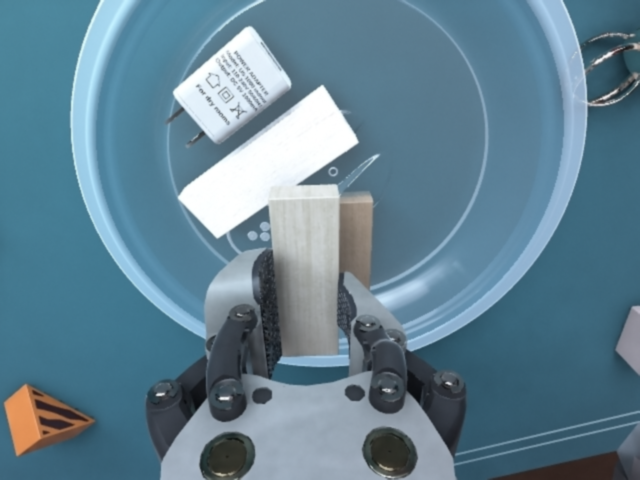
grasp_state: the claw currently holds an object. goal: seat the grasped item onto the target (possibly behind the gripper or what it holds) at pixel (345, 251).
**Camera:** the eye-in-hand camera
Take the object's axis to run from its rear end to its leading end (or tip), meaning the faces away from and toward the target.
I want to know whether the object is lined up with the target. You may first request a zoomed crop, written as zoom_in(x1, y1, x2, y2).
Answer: zoom_in(190, 100, 450, 360)
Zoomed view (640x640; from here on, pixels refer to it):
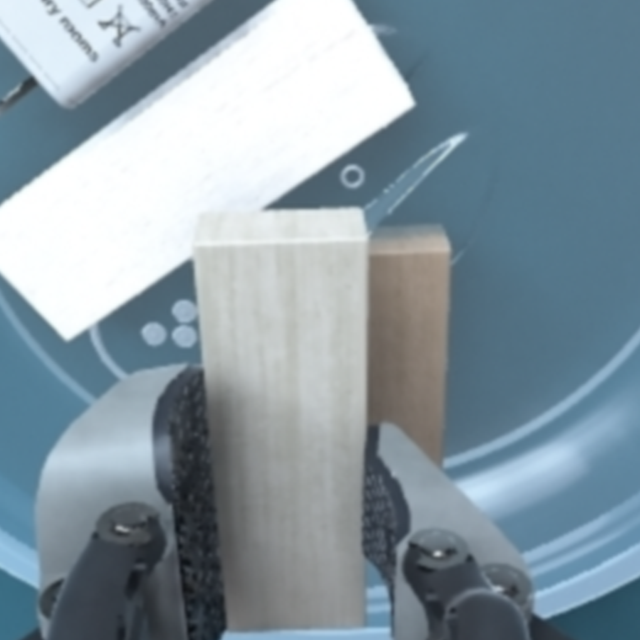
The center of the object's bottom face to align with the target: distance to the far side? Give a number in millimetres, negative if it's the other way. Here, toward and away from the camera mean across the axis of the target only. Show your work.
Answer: Leading end at (289, 417), target at (383, 373)
Gap along the axis ≈ 21.2 mm
Pushed straight on, it lands at (288, 364)
Its miss has a component of 19.2 px to the near side
Scale that way ≈ 3.8 px/mm
Offset = 19.2 / 3.8 = 5.1 mm
=> 5.1
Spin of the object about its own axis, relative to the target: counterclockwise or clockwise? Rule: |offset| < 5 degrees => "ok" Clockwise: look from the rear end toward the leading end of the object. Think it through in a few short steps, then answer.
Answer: Across its leading end, its midline runs from (216, 419) to (361, 414)
Matched to the target, that would run from (216, 420) to (361, 414)
So it's rolled about 1° clockwise
=> ok
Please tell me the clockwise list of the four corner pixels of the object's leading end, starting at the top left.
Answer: (198, 211), (362, 206), (361, 581), (230, 586)
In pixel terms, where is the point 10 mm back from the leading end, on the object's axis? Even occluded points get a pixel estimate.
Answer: (289, 445)
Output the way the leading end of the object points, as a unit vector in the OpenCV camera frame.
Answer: [-0.03, -0.49, 0.87]
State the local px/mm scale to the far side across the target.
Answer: 3.8
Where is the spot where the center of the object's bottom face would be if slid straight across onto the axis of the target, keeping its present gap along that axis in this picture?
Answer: (393, 427)
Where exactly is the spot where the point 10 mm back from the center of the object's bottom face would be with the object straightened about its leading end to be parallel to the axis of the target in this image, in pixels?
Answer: (289, 446)
